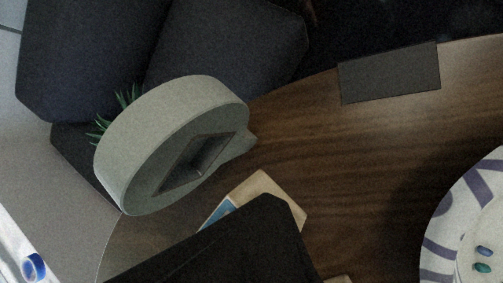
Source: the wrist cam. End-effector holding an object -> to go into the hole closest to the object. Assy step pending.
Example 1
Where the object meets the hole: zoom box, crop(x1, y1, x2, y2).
crop(100, 70, 300, 270)
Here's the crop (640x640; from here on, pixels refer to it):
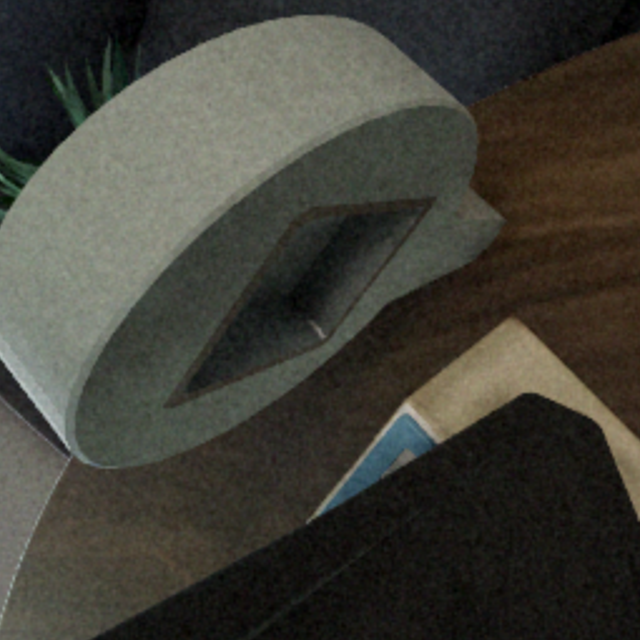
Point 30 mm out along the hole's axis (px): (462, 447)
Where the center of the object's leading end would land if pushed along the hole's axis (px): (307, 306)
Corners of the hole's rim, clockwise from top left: (297, 221), (425, 207), (328, 337), (179, 397)
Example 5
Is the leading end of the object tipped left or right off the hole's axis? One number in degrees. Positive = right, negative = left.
0
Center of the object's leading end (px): (410, 416)
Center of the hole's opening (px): (316, 291)
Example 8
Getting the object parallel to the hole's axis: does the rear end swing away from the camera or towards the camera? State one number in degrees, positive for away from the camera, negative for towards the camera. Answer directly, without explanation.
-1
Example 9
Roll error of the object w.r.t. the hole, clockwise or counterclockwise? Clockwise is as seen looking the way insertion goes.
Counterclockwise
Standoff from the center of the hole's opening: 22.0 mm
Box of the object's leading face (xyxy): [290, 311, 514, 538]
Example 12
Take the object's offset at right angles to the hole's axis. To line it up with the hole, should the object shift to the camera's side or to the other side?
the camera's side
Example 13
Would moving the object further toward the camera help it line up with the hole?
Yes
